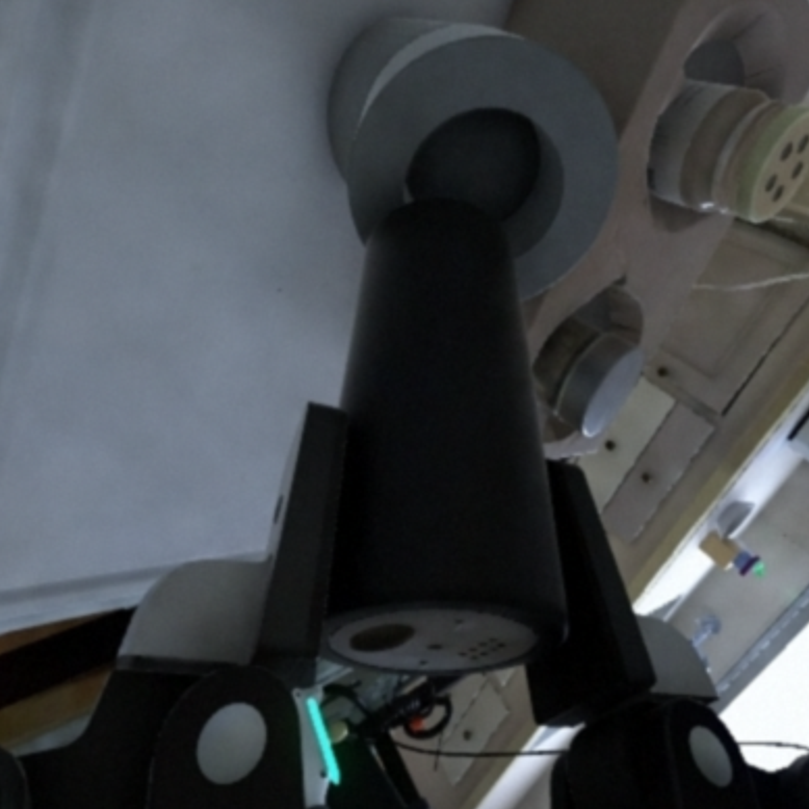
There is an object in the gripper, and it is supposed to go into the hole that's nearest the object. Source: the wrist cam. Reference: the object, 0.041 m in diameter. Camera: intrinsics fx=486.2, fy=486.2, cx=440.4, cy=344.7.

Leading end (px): (438, 265)
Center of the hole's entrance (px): (484, 195)
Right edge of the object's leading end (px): (513, 249)
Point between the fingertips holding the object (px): (432, 457)
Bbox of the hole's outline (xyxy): [404, 107, 563, 267]
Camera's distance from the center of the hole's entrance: 13.4 cm
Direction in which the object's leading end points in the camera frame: [-0.01, -0.69, 0.72]
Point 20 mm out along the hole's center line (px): (496, 224)
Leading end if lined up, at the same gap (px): (486, 201)
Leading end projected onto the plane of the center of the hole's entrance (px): (437, 258)
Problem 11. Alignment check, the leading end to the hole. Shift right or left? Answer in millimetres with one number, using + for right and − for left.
+16
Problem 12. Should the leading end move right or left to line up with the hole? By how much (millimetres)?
16 mm right
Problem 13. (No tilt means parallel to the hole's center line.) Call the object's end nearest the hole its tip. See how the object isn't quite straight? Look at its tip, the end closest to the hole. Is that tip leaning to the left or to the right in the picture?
Right
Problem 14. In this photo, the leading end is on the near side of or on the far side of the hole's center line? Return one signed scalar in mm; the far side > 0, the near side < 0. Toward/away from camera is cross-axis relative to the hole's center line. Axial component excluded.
+14
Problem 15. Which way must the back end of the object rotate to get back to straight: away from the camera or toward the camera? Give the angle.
Toward the camera, 7°
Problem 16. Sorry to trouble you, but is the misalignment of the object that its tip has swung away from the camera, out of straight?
No
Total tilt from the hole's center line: 9°
